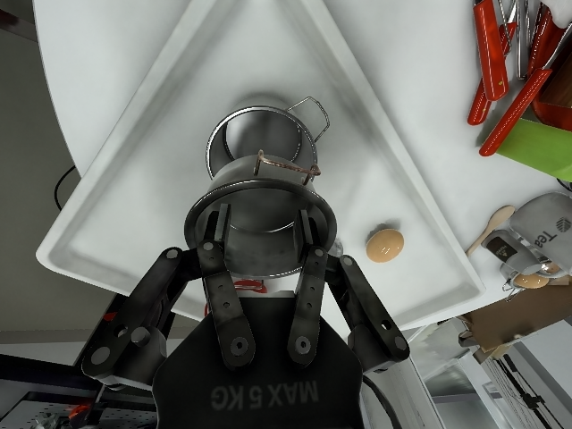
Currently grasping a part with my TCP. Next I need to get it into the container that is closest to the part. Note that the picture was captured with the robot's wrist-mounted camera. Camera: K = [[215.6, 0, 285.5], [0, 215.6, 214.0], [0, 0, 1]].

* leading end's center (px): [262, 199]
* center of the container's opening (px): [263, 166]
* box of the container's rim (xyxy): [210, 111, 313, 207]
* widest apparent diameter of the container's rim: 104 px
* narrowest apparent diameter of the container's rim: 96 px
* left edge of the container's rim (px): [210, 165]
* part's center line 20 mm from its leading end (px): [263, 216]
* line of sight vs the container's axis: 25°
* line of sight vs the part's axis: 40°
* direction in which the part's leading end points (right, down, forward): [-0.08, -0.69, 0.72]
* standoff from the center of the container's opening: 24 mm
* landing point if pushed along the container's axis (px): [262, 184]
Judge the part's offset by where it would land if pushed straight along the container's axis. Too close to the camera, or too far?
Too far.
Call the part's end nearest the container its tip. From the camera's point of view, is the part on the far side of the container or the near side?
The far side
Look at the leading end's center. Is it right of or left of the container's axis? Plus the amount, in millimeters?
0 mm
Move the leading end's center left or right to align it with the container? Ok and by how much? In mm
0 mm
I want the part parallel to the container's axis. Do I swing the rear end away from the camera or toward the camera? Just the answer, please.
toward
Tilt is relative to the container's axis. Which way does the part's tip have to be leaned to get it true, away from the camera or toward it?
Away
